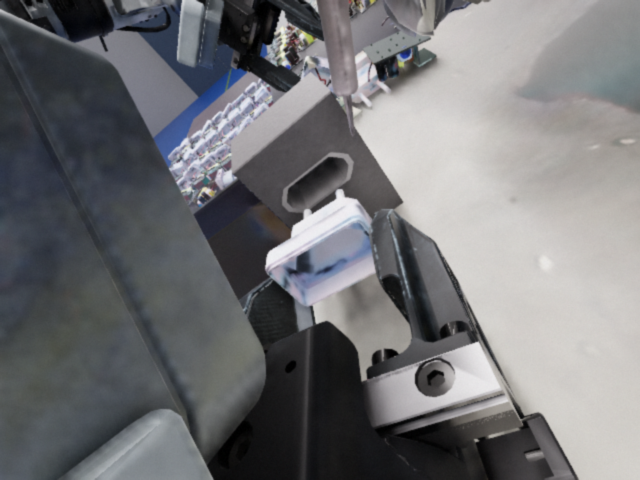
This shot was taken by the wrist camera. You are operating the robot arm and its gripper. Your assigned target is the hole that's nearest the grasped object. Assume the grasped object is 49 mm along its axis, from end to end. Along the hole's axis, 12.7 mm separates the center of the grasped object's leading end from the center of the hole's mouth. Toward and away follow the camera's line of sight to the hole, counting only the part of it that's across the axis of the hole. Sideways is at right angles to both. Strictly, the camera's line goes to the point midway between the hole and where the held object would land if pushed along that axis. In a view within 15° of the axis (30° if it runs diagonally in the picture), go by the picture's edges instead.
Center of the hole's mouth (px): (317, 183)
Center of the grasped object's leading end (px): (323, 200)
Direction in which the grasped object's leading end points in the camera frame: [-0.05, -0.61, 0.79]
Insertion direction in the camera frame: [-0.22, -0.58, 0.78]
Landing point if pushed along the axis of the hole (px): (317, 189)
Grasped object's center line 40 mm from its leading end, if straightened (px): (346, 250)
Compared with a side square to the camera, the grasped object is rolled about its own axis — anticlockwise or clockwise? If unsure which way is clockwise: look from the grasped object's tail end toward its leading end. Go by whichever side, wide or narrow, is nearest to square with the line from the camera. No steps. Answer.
Anticlockwise
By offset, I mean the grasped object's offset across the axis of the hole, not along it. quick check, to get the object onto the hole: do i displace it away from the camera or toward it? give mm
toward the camera, 2.7 mm
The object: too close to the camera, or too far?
Too far
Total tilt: 10°
